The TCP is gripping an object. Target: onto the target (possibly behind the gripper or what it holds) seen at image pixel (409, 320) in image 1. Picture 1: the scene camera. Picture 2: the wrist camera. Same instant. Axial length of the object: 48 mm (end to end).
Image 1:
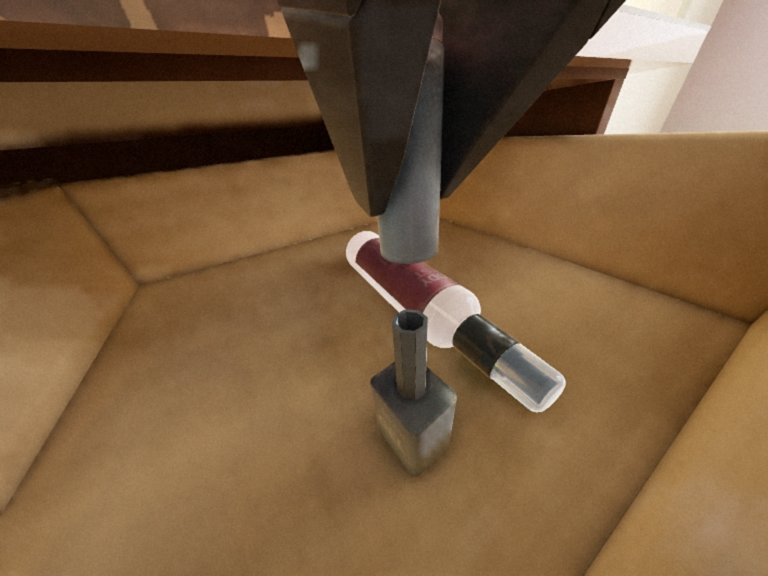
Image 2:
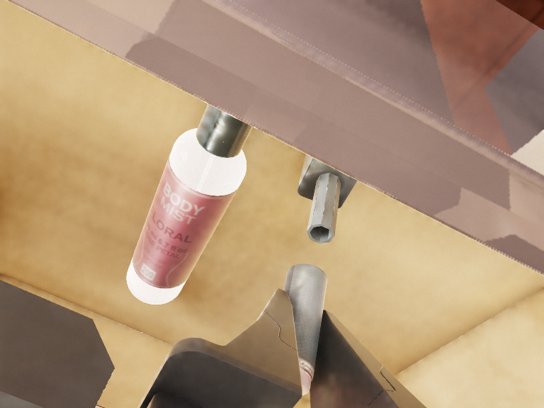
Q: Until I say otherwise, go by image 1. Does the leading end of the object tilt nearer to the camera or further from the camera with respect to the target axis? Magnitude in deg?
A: 1° nearer
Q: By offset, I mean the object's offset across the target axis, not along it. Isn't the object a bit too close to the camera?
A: No
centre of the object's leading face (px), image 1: (409, 250)
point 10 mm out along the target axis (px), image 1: (409, 297)
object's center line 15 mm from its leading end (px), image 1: (407, 198)
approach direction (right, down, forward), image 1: [0.08, 0.82, 0.56]
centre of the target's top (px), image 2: (320, 233)
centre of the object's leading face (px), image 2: (306, 277)
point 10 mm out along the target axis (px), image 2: (318, 249)
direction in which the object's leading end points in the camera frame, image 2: [0.20, -0.65, 0.73]
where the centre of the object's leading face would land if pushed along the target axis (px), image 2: (314, 235)
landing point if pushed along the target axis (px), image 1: (410, 314)
